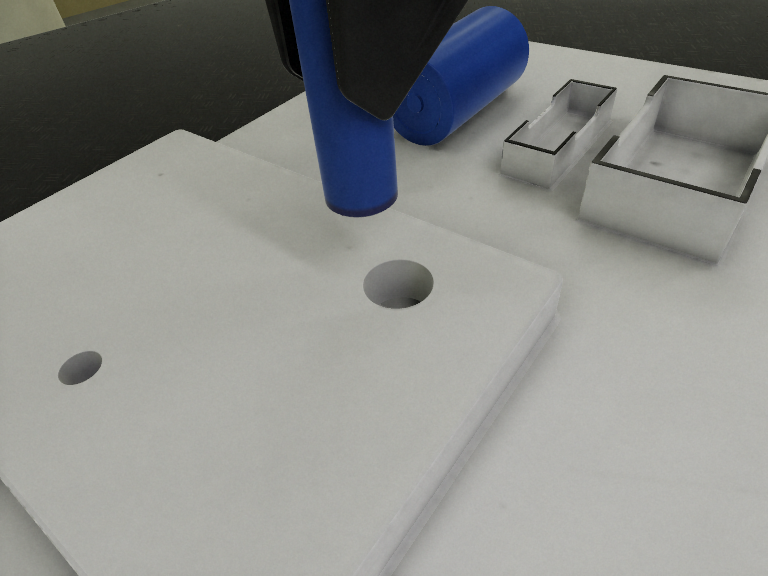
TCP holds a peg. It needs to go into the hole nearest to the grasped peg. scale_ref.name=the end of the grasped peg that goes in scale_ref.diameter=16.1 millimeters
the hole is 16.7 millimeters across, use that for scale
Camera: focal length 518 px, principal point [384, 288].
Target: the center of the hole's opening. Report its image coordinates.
[398, 282]
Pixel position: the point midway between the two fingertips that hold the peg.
[335, 94]
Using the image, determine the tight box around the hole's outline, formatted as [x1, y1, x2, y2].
[363, 259, 433, 307]
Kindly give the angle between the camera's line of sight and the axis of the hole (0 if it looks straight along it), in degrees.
46°
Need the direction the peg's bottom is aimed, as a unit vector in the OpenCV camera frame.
[0.07, 0.73, 0.68]
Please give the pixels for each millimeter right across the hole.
4.2
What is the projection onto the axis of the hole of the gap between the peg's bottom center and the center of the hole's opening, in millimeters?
21.8 mm
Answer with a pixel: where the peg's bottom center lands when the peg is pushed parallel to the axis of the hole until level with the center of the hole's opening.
[371, 270]
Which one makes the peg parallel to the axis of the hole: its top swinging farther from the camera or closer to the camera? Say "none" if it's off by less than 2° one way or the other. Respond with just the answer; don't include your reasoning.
none
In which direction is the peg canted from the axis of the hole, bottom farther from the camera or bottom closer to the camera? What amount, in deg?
closer, 1°
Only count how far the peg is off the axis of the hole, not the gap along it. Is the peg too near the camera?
No
